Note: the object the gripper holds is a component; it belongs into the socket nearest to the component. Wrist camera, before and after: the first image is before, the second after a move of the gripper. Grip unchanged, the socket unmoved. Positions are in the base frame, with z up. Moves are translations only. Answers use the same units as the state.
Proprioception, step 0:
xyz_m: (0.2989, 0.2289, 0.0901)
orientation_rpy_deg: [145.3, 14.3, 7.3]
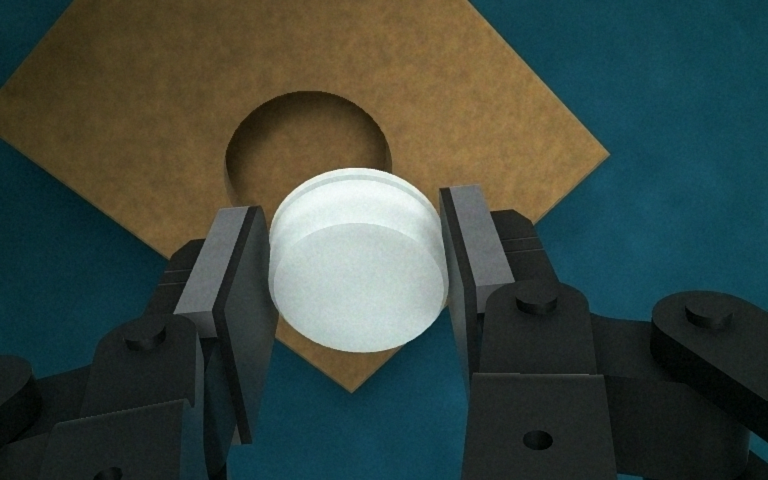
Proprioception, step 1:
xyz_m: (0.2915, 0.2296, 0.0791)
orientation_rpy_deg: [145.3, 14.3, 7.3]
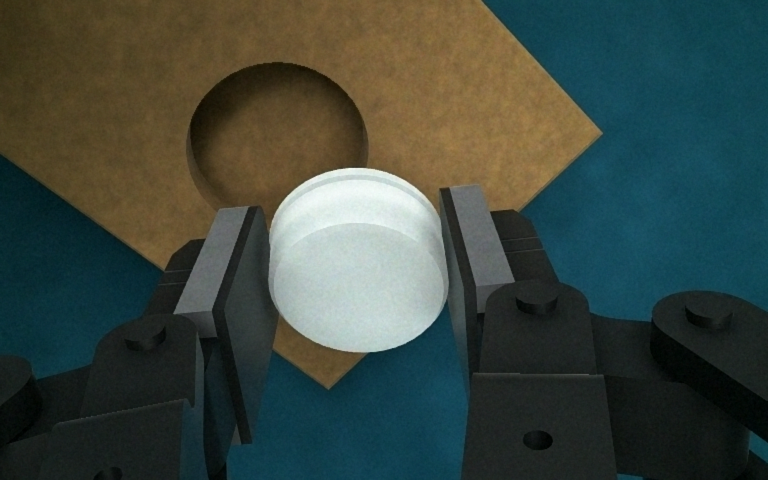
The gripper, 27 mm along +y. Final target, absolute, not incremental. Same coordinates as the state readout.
(0.2915, 0.2566, 0.0791)
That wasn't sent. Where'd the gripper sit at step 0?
(0.2989, 0.2289, 0.0901)
